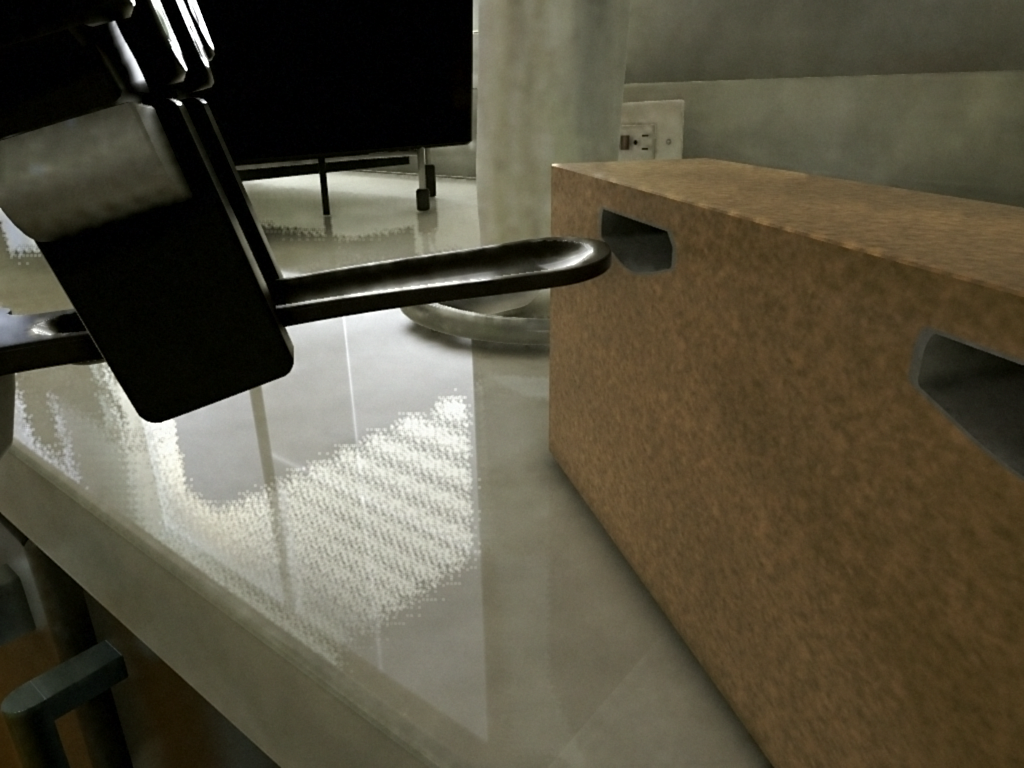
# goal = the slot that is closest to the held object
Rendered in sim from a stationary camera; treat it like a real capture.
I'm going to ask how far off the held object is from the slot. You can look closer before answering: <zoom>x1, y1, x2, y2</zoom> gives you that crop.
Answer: <zoom>270, 0, 850, 580</zoom>
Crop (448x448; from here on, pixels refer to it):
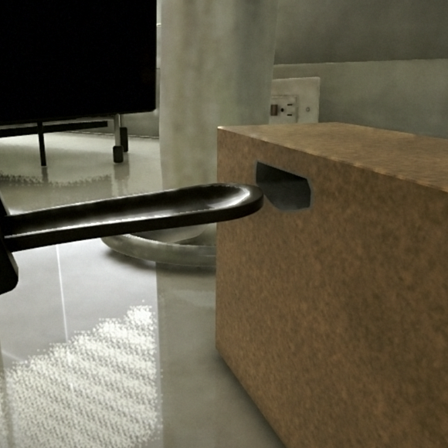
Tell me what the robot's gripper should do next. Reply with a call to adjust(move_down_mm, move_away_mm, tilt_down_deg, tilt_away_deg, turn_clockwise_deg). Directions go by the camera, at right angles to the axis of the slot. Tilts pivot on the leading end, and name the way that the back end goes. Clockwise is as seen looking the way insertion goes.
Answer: adjust(-0.3, 1.0, -7, -1, 0)
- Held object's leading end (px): (259, 192)
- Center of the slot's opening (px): (280, 189)
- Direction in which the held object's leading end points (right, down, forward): [0.95, -0.23, 0.20]
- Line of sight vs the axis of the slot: 65°
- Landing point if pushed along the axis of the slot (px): (282, 191)
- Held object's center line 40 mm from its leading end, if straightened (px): (74, 205)
